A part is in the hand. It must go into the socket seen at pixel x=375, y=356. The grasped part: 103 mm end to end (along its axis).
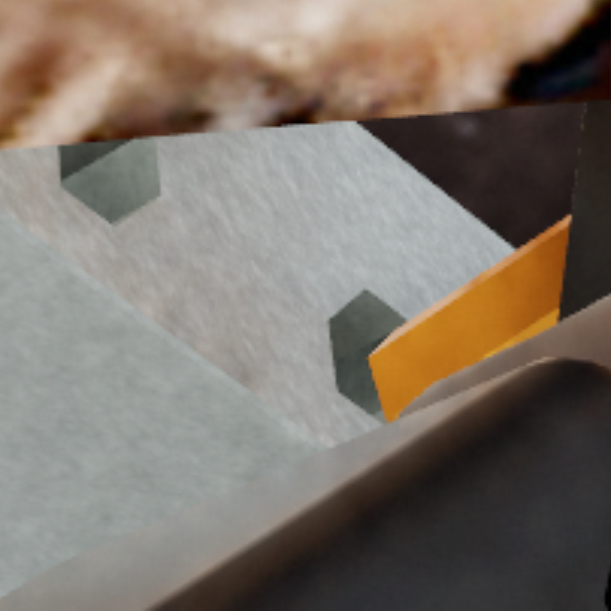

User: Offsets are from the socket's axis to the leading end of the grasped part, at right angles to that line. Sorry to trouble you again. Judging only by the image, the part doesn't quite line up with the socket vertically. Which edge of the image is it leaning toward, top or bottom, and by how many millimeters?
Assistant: Bottom, 2.9 mm
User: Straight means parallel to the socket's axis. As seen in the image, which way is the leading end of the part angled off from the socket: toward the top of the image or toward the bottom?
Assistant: bottom
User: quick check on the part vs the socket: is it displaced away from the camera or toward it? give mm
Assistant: toward the camera, 10.6 mm
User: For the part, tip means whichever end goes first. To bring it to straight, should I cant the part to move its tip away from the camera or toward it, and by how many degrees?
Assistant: Tip away from the camera, 12°
